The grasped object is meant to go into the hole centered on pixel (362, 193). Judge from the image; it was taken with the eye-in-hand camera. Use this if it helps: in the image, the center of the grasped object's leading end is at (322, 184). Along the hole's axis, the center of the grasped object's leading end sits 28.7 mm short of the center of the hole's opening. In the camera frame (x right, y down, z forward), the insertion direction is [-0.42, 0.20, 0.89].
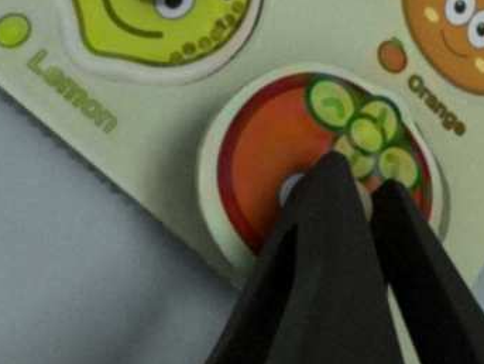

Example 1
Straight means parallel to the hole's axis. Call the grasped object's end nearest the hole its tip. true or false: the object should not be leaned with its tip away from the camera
true
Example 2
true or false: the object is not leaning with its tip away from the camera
false
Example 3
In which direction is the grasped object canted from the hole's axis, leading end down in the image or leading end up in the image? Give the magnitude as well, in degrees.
6.9 degrees up
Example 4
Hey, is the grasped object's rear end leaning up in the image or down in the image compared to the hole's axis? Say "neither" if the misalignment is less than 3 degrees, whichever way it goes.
Down
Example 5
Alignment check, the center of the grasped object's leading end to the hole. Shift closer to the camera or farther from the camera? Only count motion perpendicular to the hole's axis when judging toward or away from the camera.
Farther
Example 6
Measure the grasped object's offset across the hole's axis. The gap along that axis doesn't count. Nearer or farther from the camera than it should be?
nearer
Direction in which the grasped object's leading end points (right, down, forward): [-0.36, 0.08, 0.93]
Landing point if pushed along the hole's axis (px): (272, 185)
